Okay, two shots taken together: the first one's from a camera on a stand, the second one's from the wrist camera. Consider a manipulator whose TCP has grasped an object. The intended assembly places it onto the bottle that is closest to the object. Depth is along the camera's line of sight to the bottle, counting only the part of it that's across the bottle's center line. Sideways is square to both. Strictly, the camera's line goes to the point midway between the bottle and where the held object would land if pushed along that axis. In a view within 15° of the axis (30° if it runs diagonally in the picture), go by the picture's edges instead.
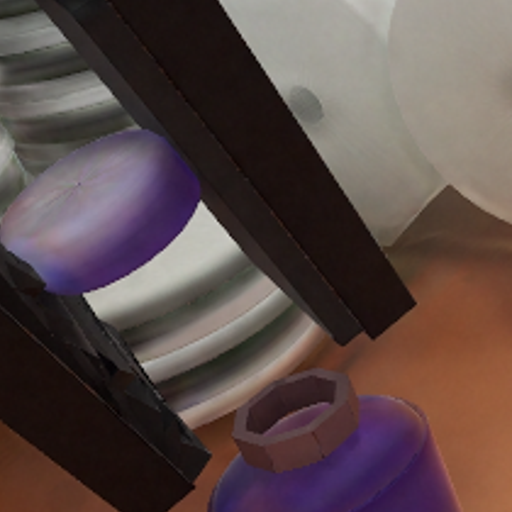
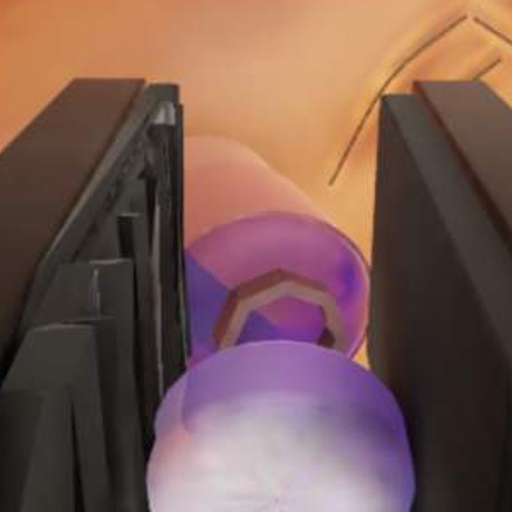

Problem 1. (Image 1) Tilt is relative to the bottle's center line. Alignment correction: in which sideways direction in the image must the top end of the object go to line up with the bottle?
Right
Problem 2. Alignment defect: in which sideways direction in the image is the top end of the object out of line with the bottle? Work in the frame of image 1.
Left
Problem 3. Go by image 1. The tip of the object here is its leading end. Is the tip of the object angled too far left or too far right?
Too far right
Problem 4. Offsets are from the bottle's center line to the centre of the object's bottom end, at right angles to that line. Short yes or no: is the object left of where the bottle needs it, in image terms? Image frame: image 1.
Yes
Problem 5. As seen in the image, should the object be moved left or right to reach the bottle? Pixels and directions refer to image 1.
Right
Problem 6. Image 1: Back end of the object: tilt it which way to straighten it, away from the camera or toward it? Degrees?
Away from the camera, 9°
